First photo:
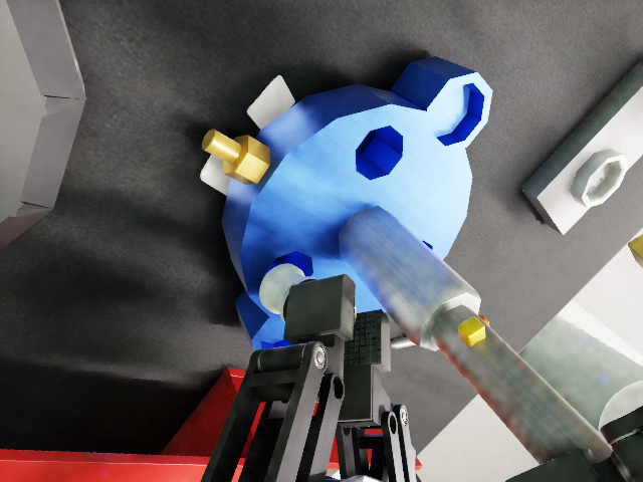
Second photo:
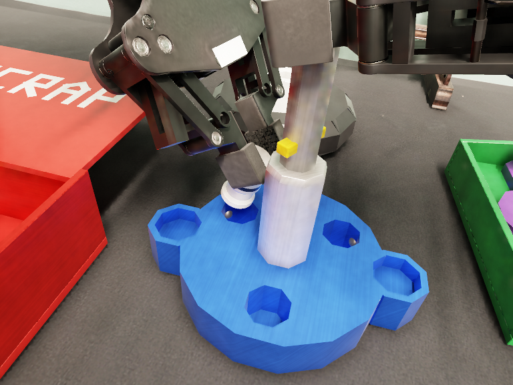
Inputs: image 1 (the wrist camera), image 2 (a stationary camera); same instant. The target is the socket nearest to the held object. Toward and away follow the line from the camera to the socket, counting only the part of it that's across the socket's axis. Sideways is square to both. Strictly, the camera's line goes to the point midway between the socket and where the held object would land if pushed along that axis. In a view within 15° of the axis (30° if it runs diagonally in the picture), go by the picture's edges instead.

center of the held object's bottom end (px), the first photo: [278, 285]
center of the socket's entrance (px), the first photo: [289, 273]
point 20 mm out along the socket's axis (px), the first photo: [311, 308]
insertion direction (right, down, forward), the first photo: [-0.42, -0.54, 0.73]
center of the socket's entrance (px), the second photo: [240, 210]
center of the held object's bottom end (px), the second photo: [236, 196]
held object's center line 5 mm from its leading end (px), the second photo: [239, 190]
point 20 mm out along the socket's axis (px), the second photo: [241, 181]
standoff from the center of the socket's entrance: 4.9 mm
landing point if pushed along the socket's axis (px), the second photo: [236, 203]
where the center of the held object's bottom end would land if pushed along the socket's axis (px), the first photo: [274, 277]
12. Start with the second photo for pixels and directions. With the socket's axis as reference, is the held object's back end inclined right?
yes
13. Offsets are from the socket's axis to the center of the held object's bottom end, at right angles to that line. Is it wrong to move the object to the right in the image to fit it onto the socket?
No
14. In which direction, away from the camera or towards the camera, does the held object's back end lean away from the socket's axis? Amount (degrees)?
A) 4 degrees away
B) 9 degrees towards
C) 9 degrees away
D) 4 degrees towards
B
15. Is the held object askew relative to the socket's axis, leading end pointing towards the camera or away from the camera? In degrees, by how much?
9 degrees away
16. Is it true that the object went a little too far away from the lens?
Yes
